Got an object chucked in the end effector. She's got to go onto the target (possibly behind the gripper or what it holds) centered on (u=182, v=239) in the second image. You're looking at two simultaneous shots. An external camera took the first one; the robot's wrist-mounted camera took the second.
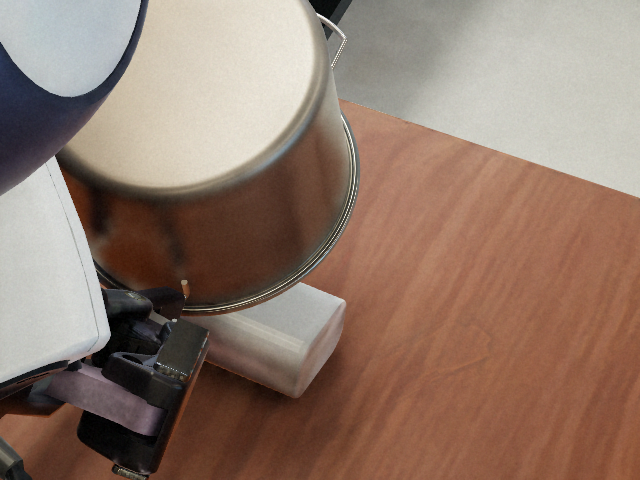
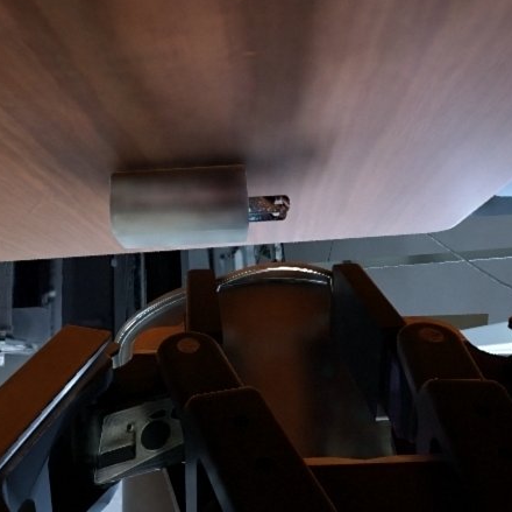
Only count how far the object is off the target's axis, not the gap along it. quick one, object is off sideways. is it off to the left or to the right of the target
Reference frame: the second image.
to the right

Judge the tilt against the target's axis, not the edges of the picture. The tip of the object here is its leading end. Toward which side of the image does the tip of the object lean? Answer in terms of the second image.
Left

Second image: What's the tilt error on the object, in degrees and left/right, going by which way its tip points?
2° left

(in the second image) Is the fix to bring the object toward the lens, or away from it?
Away from the lens, 1.0 mm.

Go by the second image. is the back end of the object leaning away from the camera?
no
